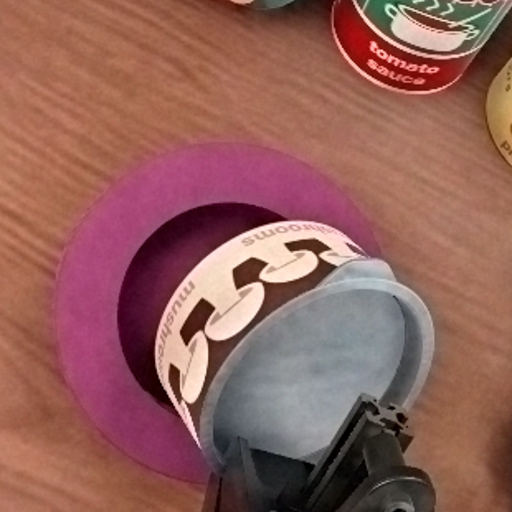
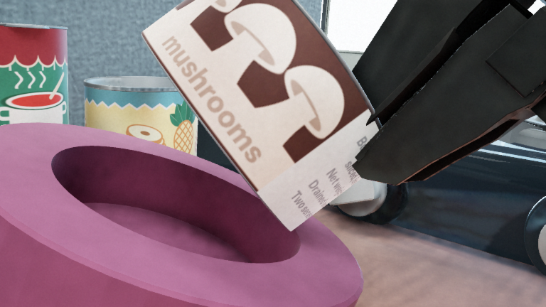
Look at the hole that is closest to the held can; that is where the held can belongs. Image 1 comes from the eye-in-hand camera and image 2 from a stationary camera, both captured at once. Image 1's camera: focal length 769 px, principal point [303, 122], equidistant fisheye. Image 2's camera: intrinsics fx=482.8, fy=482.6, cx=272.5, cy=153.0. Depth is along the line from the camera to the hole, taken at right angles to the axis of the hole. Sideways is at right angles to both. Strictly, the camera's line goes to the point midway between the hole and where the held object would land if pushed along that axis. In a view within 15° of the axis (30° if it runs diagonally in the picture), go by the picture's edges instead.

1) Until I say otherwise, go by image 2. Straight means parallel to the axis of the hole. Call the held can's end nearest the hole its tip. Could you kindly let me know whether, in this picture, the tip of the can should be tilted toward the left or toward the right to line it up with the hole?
The tip should be tilted toward the right.
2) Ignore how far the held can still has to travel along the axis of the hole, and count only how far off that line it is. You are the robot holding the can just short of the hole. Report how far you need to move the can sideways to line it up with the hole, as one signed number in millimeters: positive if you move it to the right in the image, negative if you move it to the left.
-2 mm
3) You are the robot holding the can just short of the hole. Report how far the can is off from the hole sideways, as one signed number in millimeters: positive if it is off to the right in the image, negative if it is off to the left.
+2 mm
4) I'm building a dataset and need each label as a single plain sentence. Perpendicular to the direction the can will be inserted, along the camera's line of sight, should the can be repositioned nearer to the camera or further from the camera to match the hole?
It should be repositioned nearer to the camera.
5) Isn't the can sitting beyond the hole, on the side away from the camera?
Yes
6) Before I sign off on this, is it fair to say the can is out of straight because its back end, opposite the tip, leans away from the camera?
Yes
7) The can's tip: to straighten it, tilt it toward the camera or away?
Away, by 6.5°.
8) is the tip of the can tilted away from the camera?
no
